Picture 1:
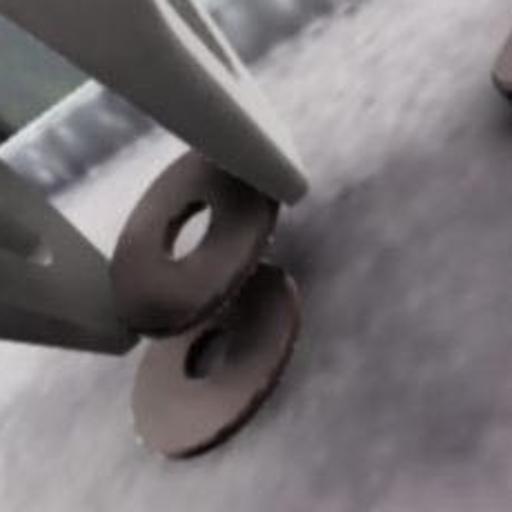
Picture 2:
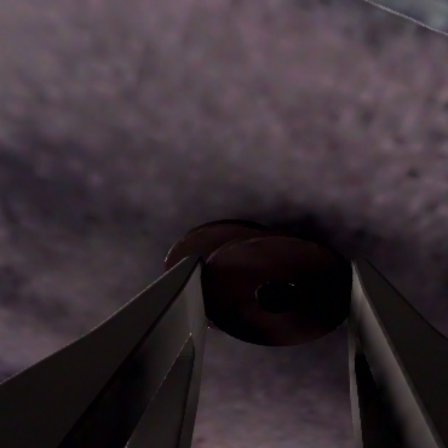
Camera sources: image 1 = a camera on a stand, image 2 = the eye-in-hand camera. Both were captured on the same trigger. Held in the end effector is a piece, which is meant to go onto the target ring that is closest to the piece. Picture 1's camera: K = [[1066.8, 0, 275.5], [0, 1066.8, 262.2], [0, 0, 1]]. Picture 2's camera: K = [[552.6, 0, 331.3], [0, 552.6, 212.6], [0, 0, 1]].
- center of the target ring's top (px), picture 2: (235, 282)

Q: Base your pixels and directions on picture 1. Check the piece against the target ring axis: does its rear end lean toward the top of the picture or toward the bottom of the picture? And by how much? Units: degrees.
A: down, 3°
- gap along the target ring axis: 9.9 mm
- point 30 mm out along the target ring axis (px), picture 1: (28, 226)

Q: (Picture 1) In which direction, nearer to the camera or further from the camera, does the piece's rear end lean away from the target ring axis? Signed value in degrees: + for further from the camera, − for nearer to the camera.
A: -5

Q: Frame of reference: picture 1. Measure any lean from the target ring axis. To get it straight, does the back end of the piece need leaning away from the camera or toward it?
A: Away from the camera
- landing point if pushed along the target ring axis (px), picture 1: (248, 278)
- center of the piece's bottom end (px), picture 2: (278, 289)
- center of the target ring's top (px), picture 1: (206, 352)
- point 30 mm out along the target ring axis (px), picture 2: (218, 403)
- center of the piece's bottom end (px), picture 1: (197, 238)
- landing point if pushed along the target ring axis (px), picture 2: (279, 256)
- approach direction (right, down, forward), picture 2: [-0.06, -0.55, 0.83]
